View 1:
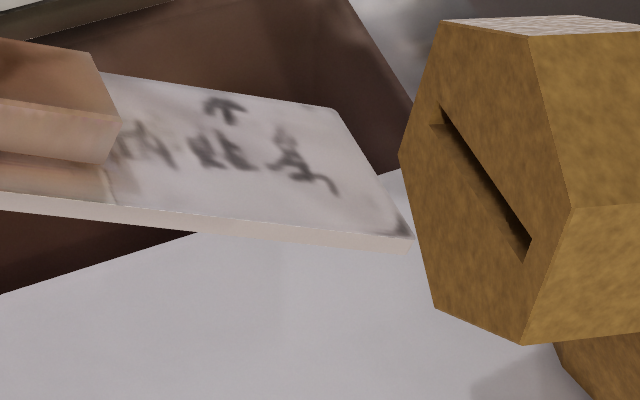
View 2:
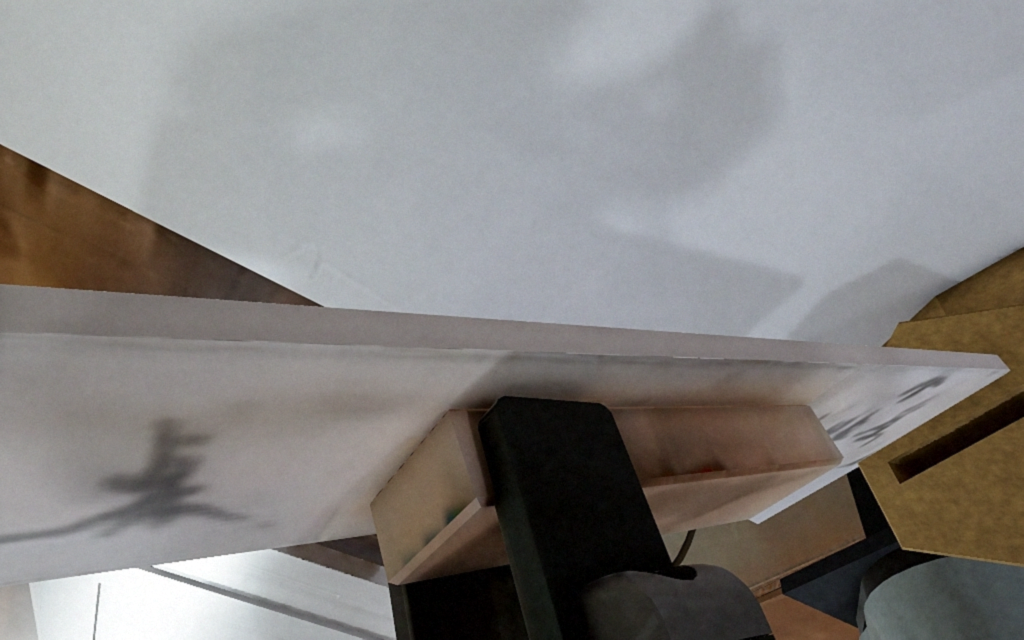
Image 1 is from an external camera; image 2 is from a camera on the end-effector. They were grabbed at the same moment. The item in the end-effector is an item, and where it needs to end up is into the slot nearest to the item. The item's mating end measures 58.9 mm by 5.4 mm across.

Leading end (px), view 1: [372, 180]
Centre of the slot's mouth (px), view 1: [478, 179]
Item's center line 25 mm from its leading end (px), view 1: [295, 169]
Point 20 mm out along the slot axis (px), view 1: [415, 183]
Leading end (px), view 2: [919, 415]
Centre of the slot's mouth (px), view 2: [969, 430]
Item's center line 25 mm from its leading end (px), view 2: [882, 417]
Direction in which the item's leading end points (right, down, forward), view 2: [0.80, 0.06, 0.60]
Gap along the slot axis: 33.2 mm
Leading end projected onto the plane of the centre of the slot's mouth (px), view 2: [976, 430]
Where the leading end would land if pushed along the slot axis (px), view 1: [476, 172]
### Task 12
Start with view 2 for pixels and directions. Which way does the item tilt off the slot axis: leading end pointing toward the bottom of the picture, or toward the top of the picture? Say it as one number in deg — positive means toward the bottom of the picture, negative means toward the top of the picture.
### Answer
-8
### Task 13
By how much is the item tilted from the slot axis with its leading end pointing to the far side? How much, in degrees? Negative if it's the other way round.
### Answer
10
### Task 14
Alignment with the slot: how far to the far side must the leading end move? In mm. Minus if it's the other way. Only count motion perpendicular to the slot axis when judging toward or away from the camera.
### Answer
2.0
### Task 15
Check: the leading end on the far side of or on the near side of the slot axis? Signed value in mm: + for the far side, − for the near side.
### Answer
-2.0
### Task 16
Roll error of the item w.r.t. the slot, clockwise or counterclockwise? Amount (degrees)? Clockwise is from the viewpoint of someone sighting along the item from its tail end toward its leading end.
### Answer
1° counterclockwise
